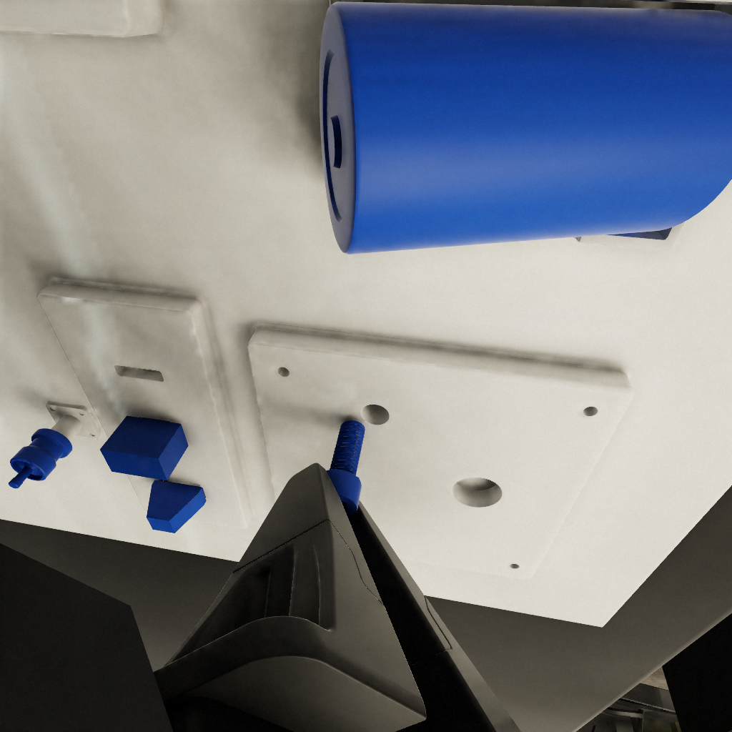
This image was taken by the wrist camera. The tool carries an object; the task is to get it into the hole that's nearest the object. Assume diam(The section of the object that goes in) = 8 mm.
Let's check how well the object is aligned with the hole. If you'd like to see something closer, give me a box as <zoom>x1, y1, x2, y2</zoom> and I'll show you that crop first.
<zoom>280, 360, 420, 500</zoom>
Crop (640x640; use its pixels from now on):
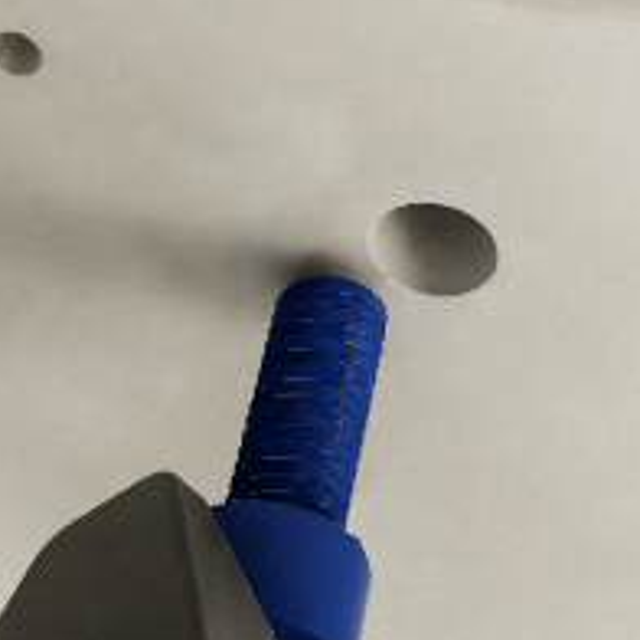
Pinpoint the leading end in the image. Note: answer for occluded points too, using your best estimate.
(332,312)
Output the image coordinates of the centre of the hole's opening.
(432,251)
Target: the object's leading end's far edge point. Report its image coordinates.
(325,347)
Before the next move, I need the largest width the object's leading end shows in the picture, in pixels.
114 px
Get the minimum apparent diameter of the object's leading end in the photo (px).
72 px
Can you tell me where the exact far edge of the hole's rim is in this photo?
(421,294)
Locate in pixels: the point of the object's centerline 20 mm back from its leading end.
(277,552)
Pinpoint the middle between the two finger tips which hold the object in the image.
(223,580)
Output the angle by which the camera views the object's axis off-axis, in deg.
51 deg
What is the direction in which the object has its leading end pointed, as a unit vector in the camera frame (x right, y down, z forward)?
[0.16, -0.67, 0.73]
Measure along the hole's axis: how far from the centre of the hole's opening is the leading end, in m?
0.0016 m
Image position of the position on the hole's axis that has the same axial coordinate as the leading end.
(429,268)
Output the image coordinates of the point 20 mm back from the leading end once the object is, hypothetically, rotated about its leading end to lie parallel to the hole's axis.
(274,542)
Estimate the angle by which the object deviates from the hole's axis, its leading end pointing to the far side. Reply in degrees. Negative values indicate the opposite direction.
-3
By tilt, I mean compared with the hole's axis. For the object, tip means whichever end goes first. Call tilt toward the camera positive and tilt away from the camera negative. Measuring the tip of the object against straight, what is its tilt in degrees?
+3°
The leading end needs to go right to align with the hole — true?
yes
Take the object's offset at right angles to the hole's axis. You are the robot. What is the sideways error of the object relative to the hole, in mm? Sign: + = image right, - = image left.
-5.9 mm
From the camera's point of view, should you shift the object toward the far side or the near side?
The near side
